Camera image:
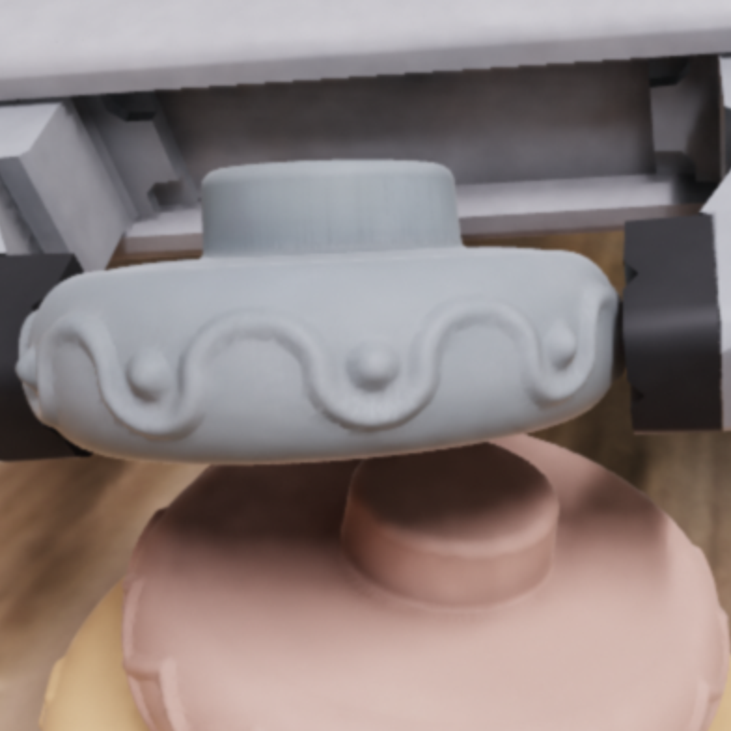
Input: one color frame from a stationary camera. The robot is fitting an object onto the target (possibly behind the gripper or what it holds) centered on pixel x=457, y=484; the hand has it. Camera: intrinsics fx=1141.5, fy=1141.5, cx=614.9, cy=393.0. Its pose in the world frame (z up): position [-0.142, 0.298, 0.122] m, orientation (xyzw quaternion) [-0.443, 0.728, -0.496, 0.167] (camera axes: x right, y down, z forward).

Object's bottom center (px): (348, 420)
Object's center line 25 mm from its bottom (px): (330, 186)
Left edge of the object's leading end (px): (79, 438)
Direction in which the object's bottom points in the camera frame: [0.04, 0.99, 0.13]
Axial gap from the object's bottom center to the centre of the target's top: 1.30 cm
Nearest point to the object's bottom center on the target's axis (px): (472, 392)
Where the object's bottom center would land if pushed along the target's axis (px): (338, 519)
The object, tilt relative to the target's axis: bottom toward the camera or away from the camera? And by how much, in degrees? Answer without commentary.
Toward, 21.6 degrees
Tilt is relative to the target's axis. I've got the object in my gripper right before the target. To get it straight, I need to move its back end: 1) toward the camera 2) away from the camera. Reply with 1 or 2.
1
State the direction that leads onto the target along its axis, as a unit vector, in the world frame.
[0.00, 0.00, -1.00]
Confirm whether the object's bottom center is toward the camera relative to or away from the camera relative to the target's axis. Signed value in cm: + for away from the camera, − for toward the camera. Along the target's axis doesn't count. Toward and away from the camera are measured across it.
-1.01
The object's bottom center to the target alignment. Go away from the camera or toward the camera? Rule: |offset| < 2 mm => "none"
Away
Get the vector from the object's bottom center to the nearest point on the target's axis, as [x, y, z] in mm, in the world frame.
[2.4, -16.5, 0.0]
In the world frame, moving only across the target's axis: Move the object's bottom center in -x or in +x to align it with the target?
+x
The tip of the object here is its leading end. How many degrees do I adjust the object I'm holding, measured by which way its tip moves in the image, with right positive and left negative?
-11.2°
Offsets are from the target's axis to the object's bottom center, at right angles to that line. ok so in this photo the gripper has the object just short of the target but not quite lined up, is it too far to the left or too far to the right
too far to the left
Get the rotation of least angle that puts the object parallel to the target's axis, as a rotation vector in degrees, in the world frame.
[0, -24, 0]
